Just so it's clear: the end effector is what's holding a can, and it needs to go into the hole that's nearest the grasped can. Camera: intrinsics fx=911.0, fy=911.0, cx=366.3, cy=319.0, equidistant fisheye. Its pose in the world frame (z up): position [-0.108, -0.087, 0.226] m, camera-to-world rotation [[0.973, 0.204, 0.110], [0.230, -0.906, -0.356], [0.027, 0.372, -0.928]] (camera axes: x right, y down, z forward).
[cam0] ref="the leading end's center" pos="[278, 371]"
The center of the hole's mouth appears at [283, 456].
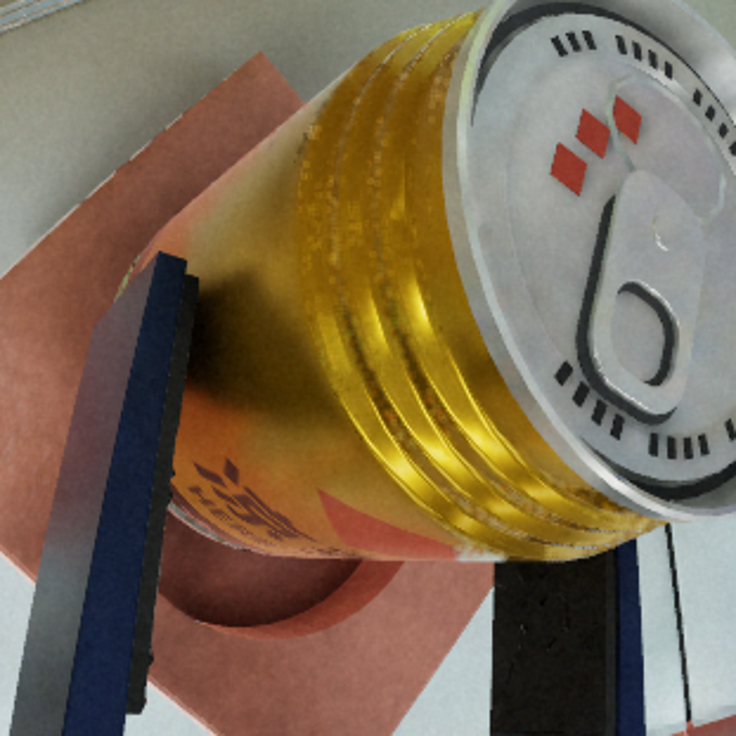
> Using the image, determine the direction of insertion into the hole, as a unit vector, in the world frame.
[-0.40, -0.54, -0.74]
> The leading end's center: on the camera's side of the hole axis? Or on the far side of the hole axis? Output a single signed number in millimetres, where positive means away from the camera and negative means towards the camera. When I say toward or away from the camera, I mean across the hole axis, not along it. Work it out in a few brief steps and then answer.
Leading end at [278, 371], hole at [283, 456]
Gap along the axis ≈ 5.0 mm
Pushed straight in, it lands at [266, 373]
Its miss has a component of 8.8 px towards the camera
Scale that way ≈ 4.87 px/mm
Offset = 8.8 / 4.87 = 1.8 mm
Answer: -1.8
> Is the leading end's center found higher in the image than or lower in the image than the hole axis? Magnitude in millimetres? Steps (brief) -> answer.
Leading end at [278, 371], hole at [283, 456]
Gap along the axis ≈ 5.0 mm
Pushed straight in, it lands at [266, 373]
Its miss has a component of 83.7 px up in the image
Scale that way ≈ 5.45 px/mm
Offset = 83.7 / 5.45 = 15.4 mm
Answer: Higher, 15.4 mm
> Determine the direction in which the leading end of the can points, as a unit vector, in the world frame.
[-0.38, -0.60, -0.70]
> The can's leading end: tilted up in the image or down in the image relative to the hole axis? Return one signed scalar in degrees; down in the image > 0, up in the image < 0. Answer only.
4
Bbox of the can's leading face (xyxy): [103, 197, 427, 553]
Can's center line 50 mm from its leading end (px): [447, 311]
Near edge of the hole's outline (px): [104, 475]
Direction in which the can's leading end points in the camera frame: [-0.53, 0.21, 0.82]
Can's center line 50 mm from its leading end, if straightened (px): [450, 339]
